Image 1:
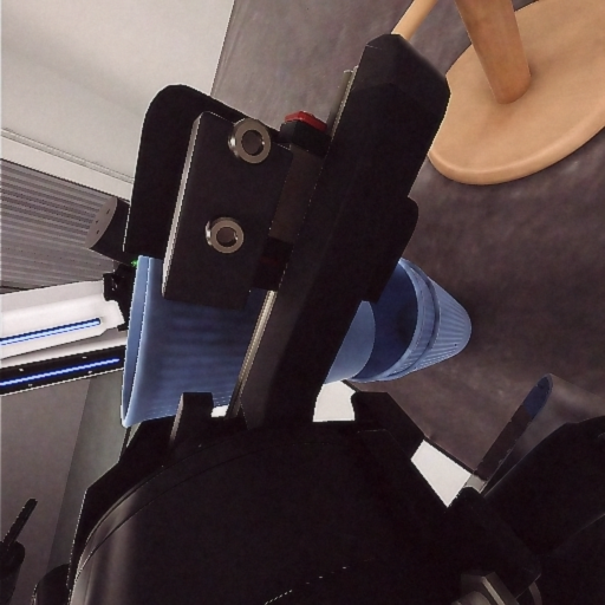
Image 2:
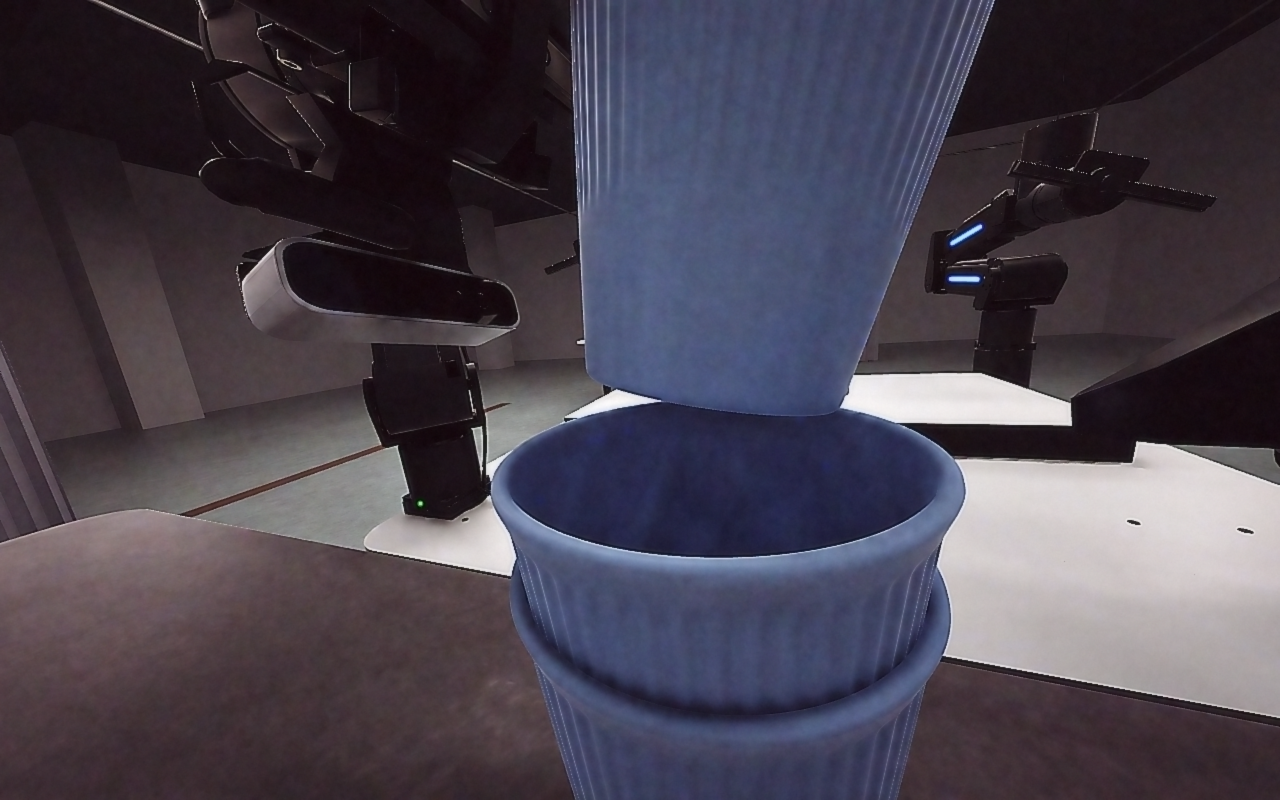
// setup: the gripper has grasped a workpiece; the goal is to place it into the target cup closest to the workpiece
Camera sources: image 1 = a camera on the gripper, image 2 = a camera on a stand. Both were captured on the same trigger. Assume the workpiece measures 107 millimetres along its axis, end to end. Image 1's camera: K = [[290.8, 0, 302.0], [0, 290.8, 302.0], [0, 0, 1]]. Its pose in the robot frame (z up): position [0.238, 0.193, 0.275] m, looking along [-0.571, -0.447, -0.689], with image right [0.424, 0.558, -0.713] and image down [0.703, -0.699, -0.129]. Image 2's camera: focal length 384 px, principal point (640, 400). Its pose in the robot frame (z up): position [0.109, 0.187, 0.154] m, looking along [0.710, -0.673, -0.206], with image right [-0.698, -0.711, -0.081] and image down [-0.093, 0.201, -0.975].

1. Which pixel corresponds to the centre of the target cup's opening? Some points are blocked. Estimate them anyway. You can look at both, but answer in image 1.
(355, 312)
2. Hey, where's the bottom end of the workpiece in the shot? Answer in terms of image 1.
(341, 331)
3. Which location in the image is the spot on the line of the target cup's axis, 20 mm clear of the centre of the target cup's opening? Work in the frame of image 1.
(335, 308)
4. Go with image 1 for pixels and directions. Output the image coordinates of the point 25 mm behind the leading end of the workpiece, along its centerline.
(306, 328)
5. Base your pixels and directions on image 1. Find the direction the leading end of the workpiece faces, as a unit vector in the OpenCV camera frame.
[0.84, 0.11, 0.54]
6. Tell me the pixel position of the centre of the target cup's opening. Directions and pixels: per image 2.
(703, 440)
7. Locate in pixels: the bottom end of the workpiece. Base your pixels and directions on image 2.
(706, 386)
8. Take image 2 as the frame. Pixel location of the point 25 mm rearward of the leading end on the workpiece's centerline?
(723, 274)
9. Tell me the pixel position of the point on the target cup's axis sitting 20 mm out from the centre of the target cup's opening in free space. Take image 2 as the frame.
(698, 342)
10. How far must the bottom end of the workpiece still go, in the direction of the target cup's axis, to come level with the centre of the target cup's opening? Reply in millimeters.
8.9 mm
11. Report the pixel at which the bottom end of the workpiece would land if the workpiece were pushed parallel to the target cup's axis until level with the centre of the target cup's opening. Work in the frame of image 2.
(708, 423)
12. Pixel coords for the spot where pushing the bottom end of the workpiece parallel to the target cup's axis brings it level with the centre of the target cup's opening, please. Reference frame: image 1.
(350, 331)
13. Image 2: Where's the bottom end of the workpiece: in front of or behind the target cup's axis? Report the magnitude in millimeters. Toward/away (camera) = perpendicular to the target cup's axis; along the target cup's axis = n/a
12.5 mm behind
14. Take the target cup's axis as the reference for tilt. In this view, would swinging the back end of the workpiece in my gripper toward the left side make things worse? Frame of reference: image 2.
No
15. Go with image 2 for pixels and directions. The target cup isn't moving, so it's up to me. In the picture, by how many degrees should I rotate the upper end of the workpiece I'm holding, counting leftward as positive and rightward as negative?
11°
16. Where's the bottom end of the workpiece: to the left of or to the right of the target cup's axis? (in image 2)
Right
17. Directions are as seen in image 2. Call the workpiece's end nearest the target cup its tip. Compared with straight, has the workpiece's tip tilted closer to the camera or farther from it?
Closer to the camera.
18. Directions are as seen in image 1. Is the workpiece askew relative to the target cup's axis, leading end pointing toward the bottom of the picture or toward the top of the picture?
Up
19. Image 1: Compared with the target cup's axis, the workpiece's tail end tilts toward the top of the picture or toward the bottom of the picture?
Down
